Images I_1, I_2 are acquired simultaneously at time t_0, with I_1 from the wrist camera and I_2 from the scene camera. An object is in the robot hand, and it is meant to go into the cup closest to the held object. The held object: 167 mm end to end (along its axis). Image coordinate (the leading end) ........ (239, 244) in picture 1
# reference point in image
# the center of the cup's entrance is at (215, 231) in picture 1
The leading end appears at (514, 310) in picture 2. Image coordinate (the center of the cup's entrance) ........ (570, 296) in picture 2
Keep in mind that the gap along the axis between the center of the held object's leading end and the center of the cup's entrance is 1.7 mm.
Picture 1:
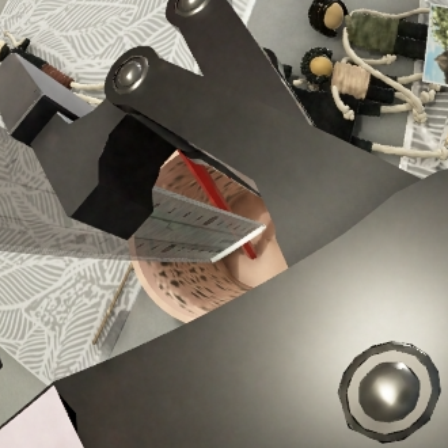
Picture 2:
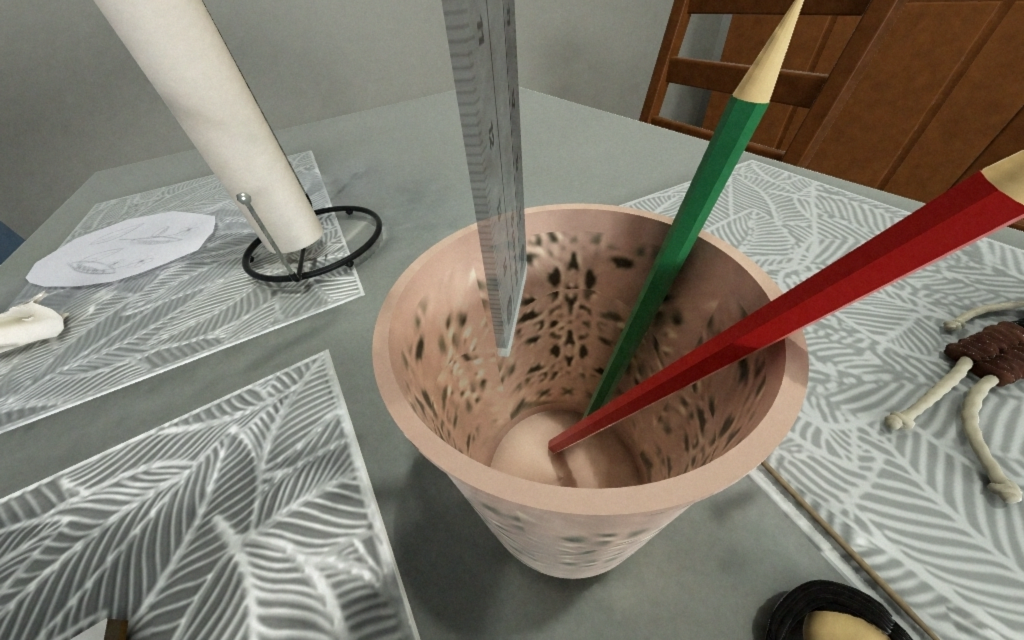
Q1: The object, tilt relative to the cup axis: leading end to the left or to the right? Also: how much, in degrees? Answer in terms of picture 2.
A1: Left, 1°
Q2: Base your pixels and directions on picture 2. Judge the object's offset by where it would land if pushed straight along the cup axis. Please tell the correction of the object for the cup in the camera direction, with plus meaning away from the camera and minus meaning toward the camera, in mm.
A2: +6 mm
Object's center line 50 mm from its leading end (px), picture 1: (200, 238)
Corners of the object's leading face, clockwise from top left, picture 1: (213, 258), (264, 225), (266, 228), (215, 262)
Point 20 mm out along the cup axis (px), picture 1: (200, 228)
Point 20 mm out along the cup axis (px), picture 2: (573, 220)
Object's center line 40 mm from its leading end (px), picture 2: (496, 107)
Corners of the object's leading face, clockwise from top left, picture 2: (520, 271), (527, 272), (508, 361), (499, 360)
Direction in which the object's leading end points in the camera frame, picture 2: [0.07, 0.70, 0.71]
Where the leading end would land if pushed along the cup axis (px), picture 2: (515, 316)
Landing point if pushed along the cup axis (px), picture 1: (240, 244)
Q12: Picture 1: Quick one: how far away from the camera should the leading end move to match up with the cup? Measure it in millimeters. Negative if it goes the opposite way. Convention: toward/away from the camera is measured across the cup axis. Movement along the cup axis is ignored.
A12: 13
